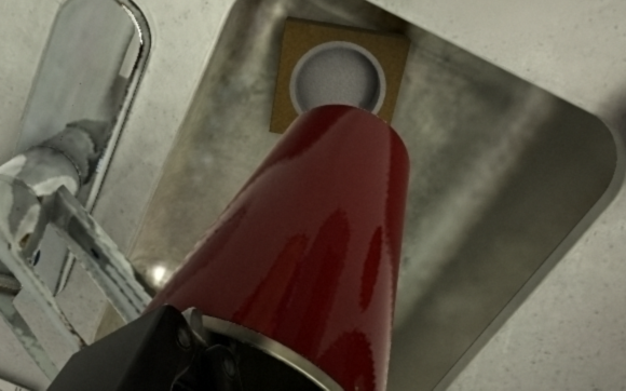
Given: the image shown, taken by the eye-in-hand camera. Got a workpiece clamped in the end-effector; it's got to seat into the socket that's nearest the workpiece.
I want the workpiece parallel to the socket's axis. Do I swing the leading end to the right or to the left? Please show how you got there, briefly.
Leading end at (344, 158)
50 mm back along its center line: (318, 220)
If it were straight, that would be at (347, 205)
The difference has a component of 29.4 px to the left
At about 2.22 px/mm, that's 29.4 / 2.22 = 13.2 mm
Its rear end leans asin(13.2 / 50) = 15° that way, so its leading end points to the right
So: Left
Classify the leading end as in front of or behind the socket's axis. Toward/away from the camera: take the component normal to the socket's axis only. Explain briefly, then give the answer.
Leading end at (344, 158), socket at (337, 88)
Gap along the axis ≈ 170.1 mm
Pushed straight in, it lands at (339, 78)
Its miss has a component of 10.6 px toward the viewer
Scale that way ≈ 1.1 px/mm
Offset = 10.6 / 1.1 = 9.6 mm
So: In front
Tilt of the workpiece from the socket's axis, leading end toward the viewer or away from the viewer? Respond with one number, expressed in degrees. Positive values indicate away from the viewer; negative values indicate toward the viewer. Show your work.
Leading end at (344, 158)
50 mm back along its center line: (318, 220)
If it were straight, that would be at (347, 205)
The difference has a component of 17.5 px away from the viewer
At about 1.92 px/mm, that's 17.5 / 1.92 = 9.1 mm
Its rear end leans asin(9.1 / 50) = 10° that way, so its leading end points toward the viewer
So: -10
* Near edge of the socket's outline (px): (335, 46)
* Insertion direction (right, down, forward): [0.11, -0.36, 0.93]
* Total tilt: 19 degrees
